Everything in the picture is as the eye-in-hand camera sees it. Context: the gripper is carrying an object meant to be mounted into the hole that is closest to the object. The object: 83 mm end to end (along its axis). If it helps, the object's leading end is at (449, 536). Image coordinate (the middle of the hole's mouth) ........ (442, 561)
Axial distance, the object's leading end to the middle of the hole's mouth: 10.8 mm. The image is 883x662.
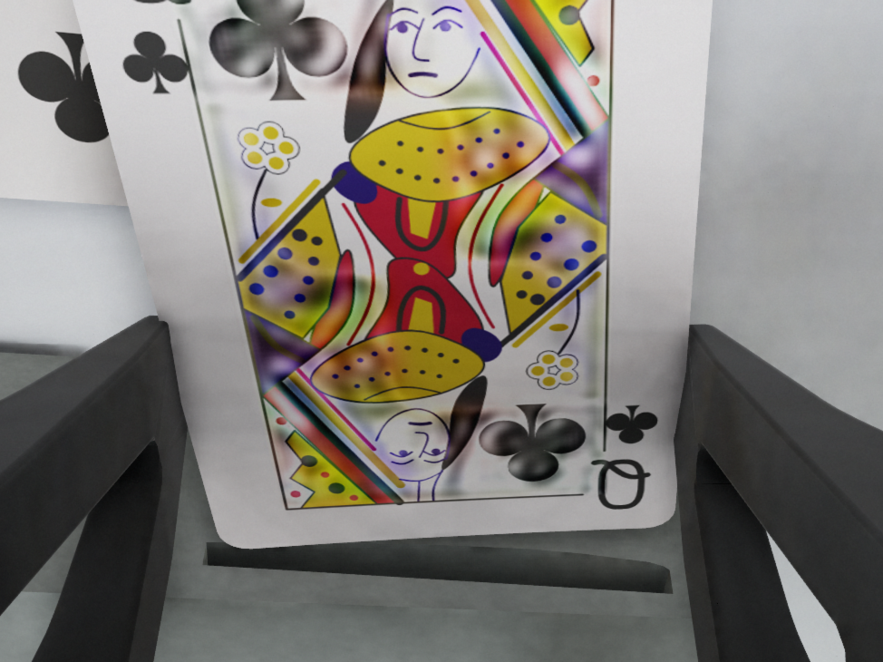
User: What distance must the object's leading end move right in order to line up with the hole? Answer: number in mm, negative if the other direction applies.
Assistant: -0.5
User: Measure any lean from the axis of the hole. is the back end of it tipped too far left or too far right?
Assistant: left
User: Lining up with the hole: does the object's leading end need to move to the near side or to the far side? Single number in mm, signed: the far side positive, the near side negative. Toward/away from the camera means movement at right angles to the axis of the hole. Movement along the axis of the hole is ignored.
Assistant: 5.3
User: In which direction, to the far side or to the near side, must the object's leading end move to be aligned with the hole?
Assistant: far side
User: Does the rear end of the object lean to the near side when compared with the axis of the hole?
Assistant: yes
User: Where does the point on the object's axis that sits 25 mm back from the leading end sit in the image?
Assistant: (433, 386)
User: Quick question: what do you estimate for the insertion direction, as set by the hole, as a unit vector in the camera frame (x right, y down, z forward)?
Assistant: [-0.12, 0.72, 0.69]
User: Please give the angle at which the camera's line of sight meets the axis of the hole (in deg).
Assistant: 41°
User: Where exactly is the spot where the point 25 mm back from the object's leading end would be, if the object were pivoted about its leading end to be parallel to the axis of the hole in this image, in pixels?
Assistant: (466, 383)
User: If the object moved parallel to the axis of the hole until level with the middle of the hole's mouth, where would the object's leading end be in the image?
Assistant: (442, 593)
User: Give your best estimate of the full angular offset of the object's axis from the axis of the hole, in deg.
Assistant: 8°
